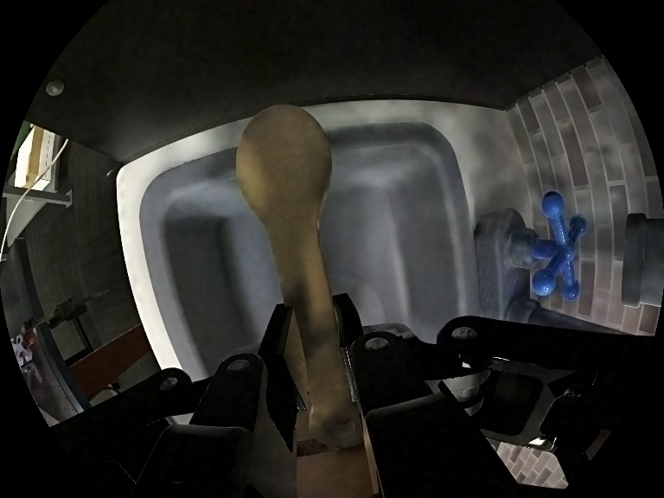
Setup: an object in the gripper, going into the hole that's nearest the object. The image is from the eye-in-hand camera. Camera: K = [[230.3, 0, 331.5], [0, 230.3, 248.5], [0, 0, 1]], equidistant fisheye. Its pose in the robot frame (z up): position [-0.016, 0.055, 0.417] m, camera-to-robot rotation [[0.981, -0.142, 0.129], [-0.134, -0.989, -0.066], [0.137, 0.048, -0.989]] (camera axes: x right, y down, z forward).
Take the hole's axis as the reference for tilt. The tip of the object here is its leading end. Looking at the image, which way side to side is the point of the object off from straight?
Left
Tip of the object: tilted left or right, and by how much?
Left by 3.0°
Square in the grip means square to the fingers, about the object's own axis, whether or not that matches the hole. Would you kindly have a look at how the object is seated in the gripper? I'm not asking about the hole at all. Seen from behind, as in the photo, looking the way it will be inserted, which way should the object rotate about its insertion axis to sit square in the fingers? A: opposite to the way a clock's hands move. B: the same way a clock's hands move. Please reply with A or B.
A
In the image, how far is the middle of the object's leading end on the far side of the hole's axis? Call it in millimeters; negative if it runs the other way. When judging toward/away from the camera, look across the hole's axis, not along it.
-6
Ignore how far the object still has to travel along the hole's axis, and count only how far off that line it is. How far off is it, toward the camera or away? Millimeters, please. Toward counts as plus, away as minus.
+6 mm
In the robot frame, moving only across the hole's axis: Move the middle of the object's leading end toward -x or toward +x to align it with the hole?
-x
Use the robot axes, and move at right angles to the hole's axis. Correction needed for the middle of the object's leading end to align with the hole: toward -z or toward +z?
-z
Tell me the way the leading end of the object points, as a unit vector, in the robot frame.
[0.06, -0.99, 0.14]
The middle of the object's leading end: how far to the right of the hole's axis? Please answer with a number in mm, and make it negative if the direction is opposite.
14
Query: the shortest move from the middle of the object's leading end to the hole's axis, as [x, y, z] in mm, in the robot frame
[-14.8, -1.3, -3.4]
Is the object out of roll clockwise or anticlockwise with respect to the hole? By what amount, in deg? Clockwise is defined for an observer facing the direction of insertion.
6.4° clockwise
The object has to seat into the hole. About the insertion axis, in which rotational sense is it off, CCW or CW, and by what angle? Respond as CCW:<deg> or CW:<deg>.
CW:6.4
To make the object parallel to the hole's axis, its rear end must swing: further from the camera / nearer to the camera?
nearer
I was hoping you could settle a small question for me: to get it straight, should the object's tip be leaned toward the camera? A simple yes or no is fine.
No
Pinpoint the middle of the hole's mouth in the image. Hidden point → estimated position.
(316, 445)
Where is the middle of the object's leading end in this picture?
(347, 441)
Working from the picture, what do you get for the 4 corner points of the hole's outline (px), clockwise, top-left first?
(289, 442), (343, 432), (347, 448), (288, 458)
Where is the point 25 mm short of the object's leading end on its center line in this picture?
(336, 403)
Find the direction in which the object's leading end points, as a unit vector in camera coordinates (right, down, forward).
[0.21, 0.98, -0.07]
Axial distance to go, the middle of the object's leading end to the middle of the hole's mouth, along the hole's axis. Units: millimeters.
2 mm
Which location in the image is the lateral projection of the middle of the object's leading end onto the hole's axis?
(315, 443)
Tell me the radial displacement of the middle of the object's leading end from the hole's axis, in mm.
15
